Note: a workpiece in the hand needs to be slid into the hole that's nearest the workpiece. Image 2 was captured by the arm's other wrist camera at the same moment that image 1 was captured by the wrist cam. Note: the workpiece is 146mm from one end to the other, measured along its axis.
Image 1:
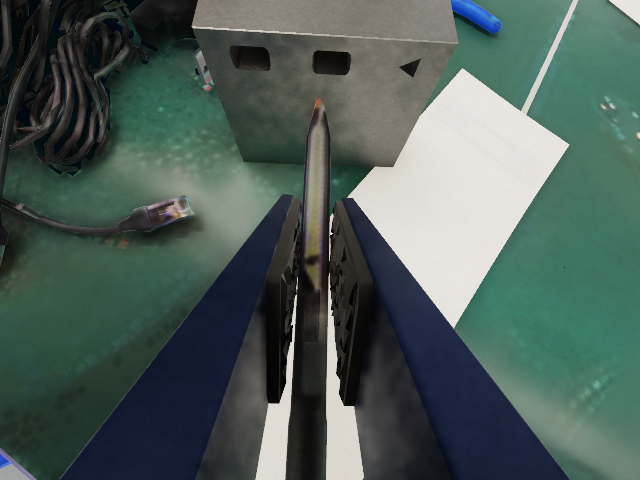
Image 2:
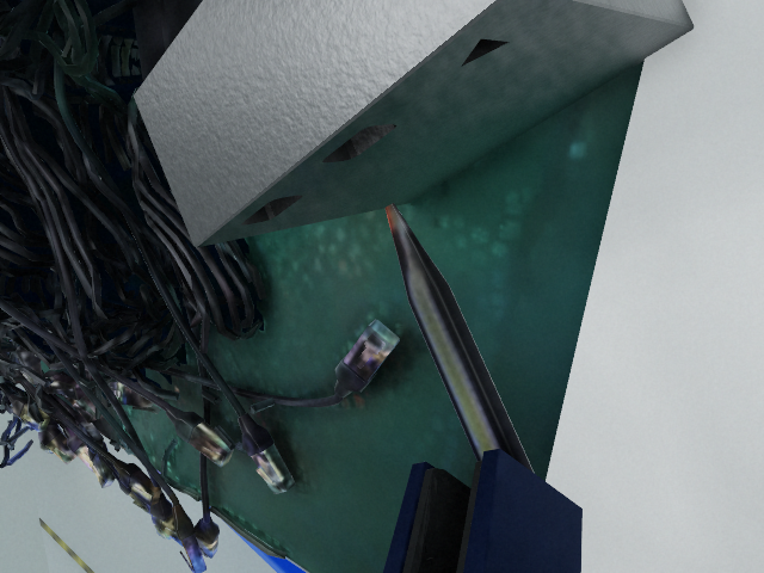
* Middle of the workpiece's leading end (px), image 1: (320, 99)
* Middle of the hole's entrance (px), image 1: (331, 63)
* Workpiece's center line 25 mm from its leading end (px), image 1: (318, 150)
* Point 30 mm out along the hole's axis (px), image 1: (330, 122)
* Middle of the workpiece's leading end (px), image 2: (389, 205)
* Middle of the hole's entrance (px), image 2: (359, 144)
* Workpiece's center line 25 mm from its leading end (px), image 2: (437, 313)
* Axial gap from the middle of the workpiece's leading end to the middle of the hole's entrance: 12.6 mm
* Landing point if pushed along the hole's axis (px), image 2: (366, 151)
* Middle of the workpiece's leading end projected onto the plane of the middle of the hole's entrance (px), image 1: (320, 76)
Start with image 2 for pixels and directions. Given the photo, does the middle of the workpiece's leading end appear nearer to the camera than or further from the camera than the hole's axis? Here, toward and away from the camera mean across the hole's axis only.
Further
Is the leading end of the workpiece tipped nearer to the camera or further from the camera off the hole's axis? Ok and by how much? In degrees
1° nearer
